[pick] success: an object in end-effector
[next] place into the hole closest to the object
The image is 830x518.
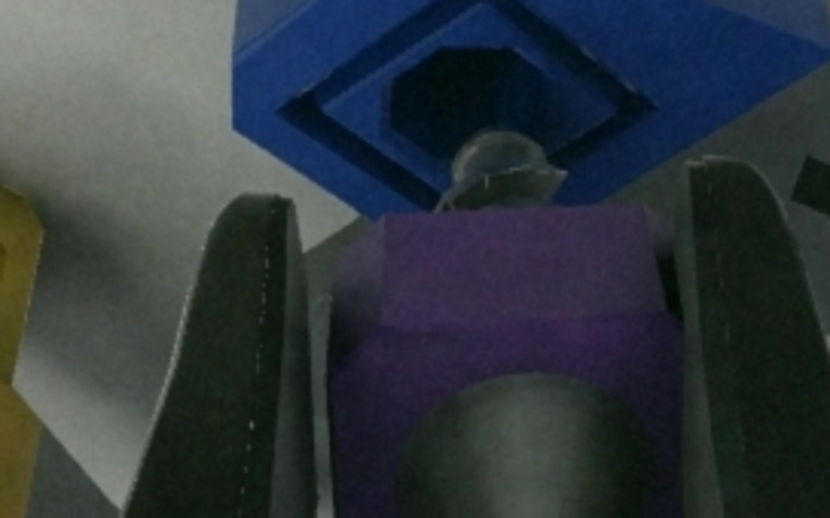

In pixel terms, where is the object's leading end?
x=498, y=152

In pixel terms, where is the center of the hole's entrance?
x=472, y=112

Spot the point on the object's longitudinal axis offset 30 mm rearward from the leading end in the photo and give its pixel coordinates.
x=521, y=426

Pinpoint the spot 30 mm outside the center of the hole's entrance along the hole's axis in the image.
x=492, y=478

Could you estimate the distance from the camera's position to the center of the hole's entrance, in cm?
12.0 cm

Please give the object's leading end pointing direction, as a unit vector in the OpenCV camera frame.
[-0.12, -0.41, 0.91]

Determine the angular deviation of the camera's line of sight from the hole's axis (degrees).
47 deg

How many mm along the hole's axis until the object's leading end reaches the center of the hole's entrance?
2 mm

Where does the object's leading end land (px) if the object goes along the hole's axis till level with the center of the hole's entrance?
x=497, y=134

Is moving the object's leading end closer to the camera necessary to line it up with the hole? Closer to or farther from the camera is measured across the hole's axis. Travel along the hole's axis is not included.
yes

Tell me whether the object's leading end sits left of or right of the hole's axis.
right

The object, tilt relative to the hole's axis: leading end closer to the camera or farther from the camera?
farther

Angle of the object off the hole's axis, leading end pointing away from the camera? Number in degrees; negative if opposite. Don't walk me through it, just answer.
17
